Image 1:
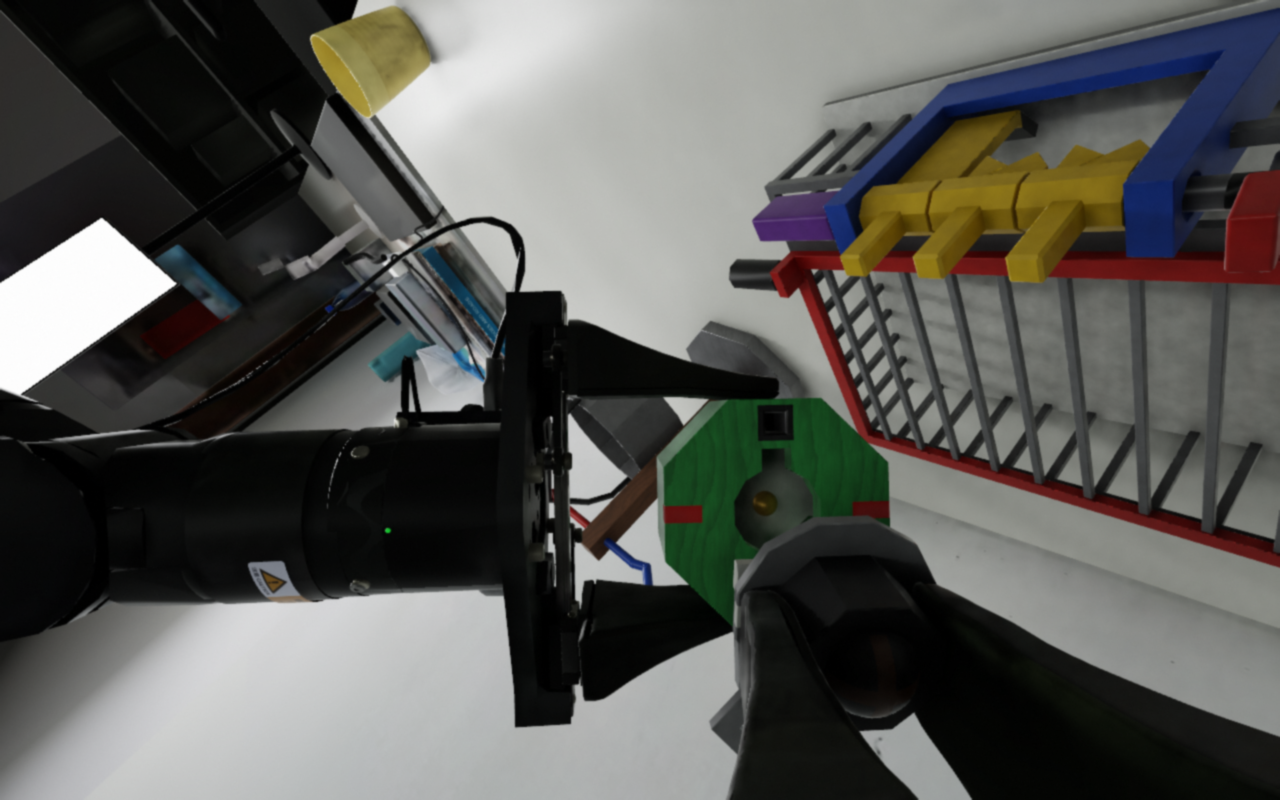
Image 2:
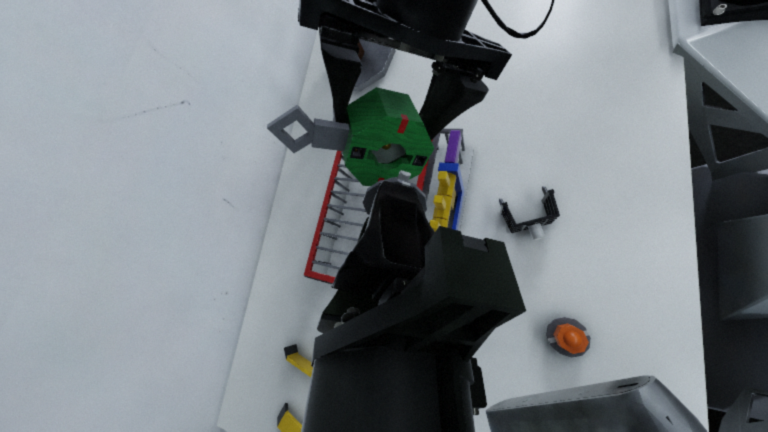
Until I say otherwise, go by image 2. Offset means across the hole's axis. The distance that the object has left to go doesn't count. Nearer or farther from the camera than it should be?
nearer

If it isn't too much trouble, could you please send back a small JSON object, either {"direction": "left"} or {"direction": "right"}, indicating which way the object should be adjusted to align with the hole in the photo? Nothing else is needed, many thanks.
{"direction": "right"}

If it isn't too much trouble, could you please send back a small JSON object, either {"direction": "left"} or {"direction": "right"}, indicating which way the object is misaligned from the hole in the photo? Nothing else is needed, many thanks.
{"direction": "left"}

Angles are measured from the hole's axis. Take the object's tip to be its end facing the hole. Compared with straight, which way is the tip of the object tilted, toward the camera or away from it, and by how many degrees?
Away from the camera, 9°

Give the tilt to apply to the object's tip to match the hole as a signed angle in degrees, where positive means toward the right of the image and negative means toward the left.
-16°
